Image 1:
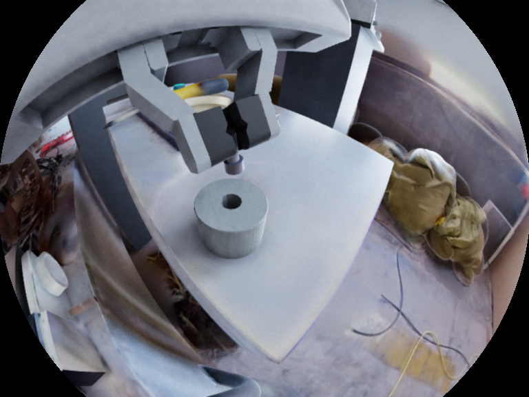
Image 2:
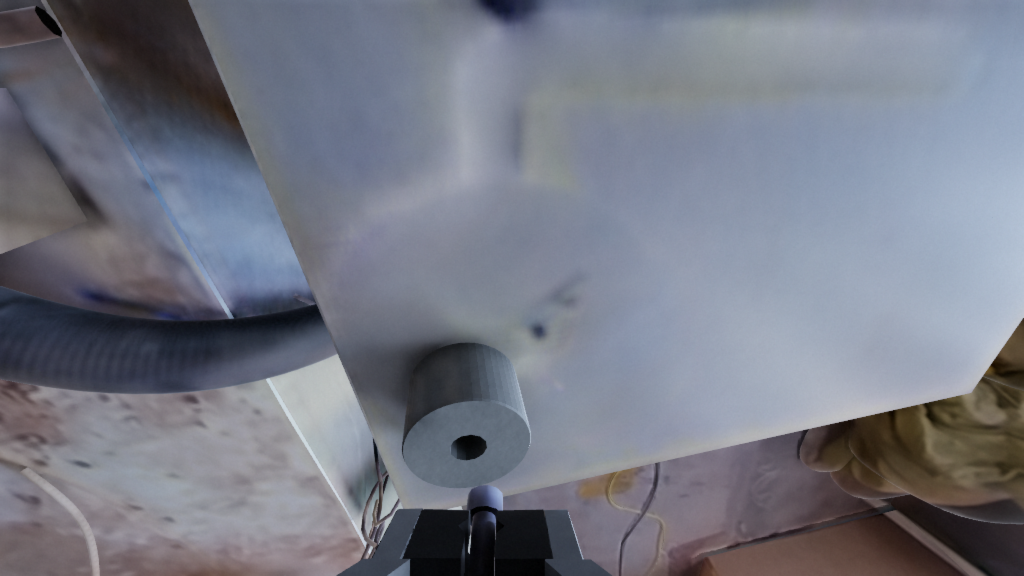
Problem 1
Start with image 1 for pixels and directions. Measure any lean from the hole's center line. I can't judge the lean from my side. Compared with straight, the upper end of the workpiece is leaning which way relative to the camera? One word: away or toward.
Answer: toward
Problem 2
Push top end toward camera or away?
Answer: away
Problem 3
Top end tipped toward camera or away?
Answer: toward
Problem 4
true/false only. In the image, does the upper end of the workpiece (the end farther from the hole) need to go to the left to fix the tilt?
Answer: false
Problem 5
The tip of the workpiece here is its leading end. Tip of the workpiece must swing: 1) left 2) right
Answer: 1
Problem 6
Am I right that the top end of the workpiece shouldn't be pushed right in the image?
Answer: No
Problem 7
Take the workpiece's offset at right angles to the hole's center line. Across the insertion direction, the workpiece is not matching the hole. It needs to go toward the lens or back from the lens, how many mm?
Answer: Toward the lens, 3.5 mm.
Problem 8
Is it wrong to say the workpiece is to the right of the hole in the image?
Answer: No
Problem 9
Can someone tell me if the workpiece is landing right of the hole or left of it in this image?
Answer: It's landing right of it.
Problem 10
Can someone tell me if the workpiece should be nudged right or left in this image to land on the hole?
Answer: It should be nudged left.
